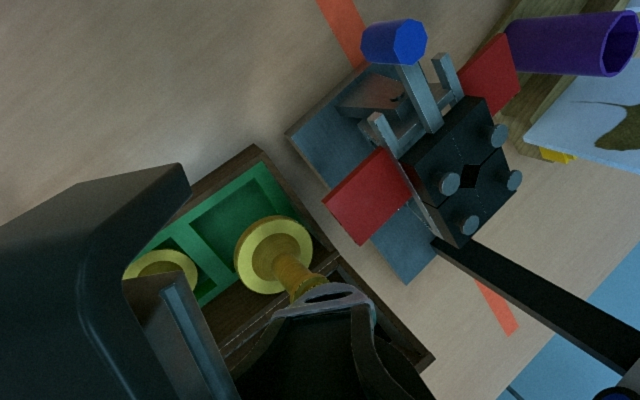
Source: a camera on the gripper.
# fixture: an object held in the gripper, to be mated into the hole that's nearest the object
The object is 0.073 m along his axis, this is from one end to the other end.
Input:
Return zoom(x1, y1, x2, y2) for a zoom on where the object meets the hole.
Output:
zoom(100, 130, 300, 330)
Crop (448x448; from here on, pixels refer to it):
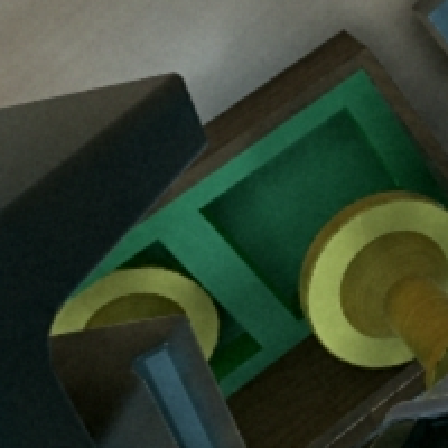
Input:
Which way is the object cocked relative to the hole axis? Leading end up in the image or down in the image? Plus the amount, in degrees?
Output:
Down, 5°
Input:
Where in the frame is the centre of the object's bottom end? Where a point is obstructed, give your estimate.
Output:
(386, 275)
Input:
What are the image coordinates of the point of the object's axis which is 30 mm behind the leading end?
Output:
(441, 335)
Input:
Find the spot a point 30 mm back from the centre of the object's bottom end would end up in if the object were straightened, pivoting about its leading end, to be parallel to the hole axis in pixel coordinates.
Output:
(438, 347)
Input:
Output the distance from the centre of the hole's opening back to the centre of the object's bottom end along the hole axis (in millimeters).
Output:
33.4 mm
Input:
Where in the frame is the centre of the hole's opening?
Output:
(321, 217)
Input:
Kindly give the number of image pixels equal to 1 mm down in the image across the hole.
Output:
3.5
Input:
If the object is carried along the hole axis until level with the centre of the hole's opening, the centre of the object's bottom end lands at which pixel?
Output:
(343, 214)
